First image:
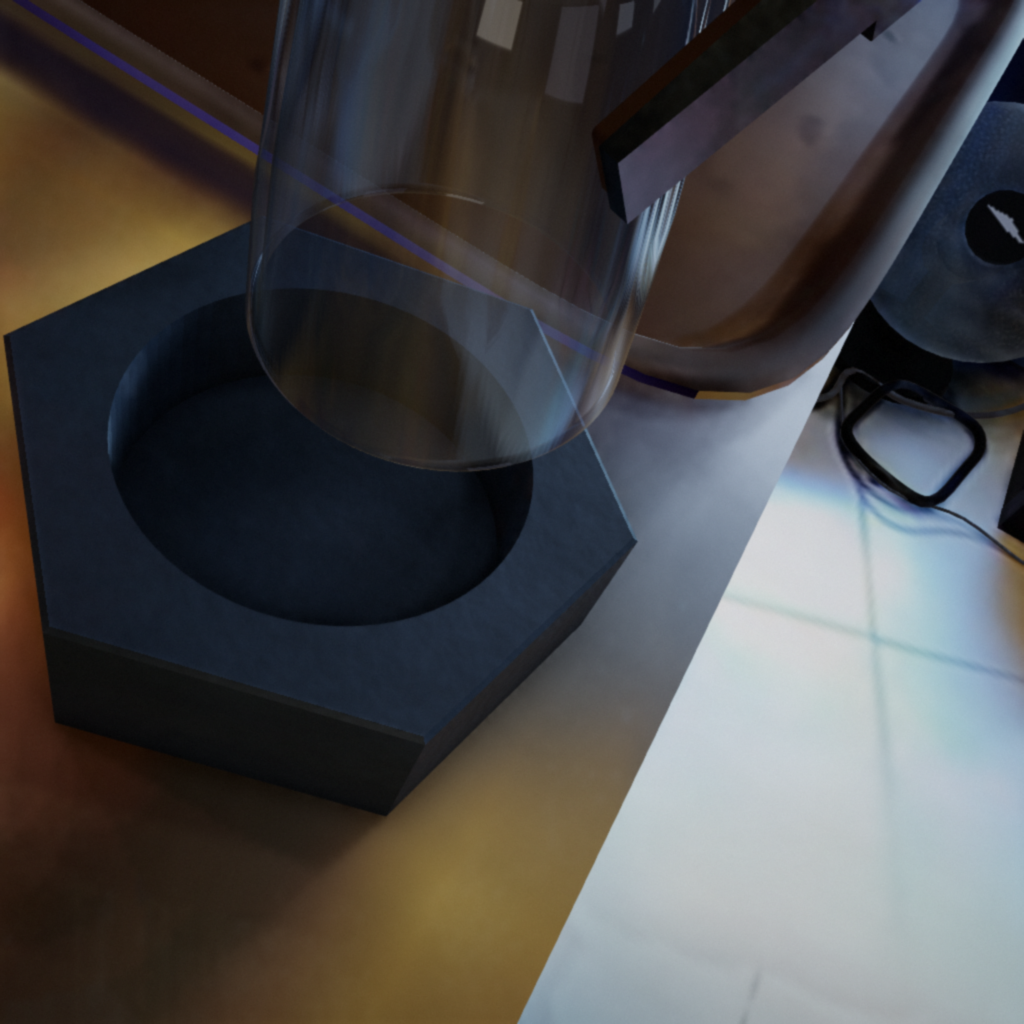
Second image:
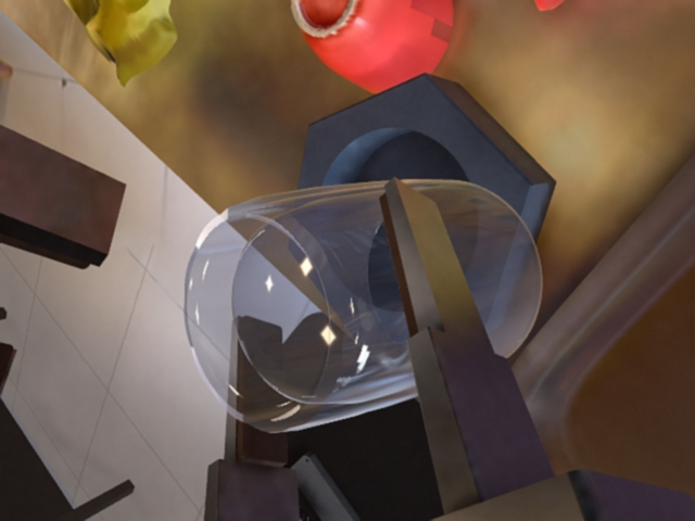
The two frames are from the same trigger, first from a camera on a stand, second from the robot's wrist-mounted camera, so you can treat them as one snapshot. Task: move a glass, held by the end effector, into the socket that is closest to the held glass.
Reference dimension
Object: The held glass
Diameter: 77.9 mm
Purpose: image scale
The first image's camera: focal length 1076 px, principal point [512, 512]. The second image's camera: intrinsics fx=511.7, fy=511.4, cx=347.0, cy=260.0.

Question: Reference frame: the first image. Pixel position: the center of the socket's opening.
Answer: [332, 440]
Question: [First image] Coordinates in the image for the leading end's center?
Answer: [439, 320]
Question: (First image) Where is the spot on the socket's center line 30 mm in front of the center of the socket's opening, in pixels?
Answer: [357, 331]
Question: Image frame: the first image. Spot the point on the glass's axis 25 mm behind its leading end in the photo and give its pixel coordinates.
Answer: [457, 229]
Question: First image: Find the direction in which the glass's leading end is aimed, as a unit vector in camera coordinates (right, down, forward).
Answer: [-0.20, 0.53, 0.82]
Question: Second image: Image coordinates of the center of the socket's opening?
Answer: [389, 222]
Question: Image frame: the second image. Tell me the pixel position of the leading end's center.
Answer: [444, 277]
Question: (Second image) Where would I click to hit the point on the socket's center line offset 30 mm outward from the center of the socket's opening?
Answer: [351, 229]
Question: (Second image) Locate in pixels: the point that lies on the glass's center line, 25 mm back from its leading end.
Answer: [413, 284]
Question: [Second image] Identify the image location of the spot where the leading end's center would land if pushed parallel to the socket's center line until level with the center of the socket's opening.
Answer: [451, 274]
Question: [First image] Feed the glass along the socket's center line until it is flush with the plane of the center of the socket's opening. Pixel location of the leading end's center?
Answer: [432, 342]
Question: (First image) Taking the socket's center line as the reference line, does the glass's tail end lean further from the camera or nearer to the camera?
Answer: nearer
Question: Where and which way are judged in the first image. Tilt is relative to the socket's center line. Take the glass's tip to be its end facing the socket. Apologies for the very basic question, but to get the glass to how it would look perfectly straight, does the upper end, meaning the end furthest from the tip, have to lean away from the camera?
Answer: Yes
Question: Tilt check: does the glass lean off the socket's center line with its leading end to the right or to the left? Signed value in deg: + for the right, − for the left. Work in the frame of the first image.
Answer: 4
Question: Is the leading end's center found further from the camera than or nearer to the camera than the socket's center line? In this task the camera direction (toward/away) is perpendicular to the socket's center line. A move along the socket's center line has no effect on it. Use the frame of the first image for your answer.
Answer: further
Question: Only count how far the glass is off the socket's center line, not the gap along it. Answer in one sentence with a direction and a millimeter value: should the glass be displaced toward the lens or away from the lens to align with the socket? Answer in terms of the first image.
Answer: It should be displaced 33 mm toward the lens.
